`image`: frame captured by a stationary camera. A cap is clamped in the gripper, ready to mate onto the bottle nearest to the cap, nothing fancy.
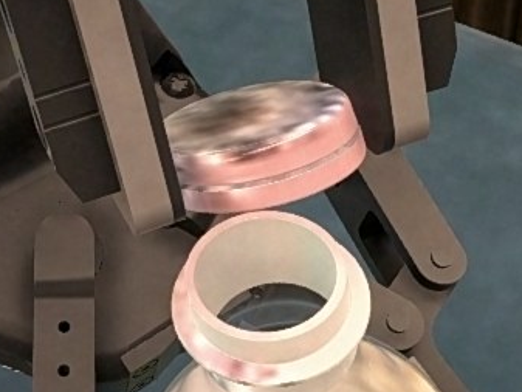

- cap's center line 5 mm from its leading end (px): [256, 135]
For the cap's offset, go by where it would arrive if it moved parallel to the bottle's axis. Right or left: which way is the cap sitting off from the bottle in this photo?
right
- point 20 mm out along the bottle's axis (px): [259, 184]
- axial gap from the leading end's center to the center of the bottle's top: 23.6 mm
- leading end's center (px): [264, 169]
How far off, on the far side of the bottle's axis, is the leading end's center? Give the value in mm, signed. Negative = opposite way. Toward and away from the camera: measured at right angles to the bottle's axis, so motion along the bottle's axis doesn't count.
-0.4
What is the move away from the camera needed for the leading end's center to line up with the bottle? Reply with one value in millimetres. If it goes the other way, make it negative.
0.4
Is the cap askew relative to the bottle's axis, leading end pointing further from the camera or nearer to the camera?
nearer
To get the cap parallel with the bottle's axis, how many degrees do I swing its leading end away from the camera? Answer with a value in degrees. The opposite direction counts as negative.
27
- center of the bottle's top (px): [265, 271]
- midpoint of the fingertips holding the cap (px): [254, 119]
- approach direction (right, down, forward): [0.05, 0.68, 0.73]
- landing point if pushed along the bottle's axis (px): [270, 273]
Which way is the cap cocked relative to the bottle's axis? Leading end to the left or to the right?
right
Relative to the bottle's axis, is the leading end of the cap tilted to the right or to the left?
right
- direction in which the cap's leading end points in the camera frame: [0.21, 0.92, 0.34]
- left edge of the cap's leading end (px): [162, 189]
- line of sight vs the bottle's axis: 37°
